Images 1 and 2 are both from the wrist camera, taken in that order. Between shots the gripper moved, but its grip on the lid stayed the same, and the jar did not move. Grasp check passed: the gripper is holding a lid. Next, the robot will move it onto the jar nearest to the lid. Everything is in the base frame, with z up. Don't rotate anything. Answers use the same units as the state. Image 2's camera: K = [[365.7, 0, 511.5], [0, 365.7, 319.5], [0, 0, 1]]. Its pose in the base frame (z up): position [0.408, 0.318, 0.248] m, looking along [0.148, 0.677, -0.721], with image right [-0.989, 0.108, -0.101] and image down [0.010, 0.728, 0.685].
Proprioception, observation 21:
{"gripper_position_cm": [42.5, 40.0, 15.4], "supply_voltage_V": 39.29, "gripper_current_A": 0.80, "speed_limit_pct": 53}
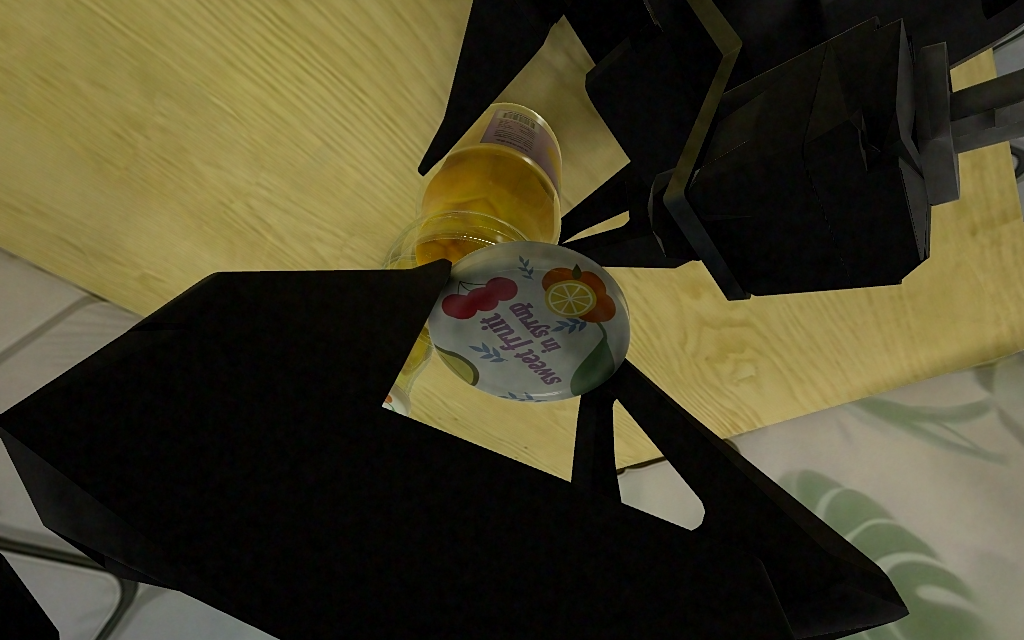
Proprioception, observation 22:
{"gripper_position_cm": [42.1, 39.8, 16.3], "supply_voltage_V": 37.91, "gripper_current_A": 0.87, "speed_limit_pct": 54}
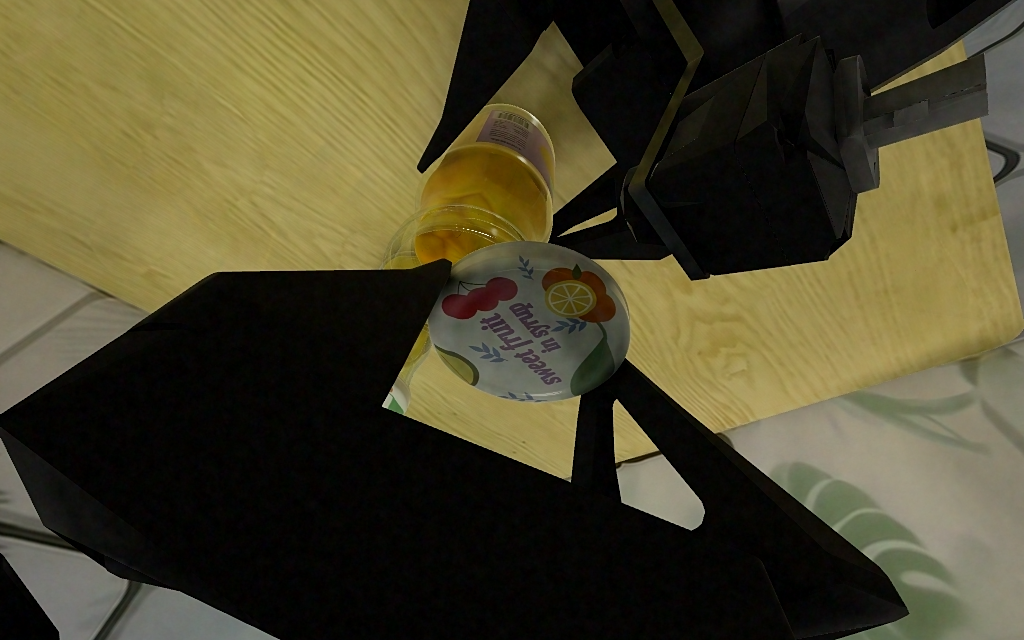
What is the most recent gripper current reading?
0.87 A
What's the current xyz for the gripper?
[42.1, 39.8, 16.3]
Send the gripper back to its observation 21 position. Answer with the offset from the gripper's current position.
[0.4, 0.2, -0.9]
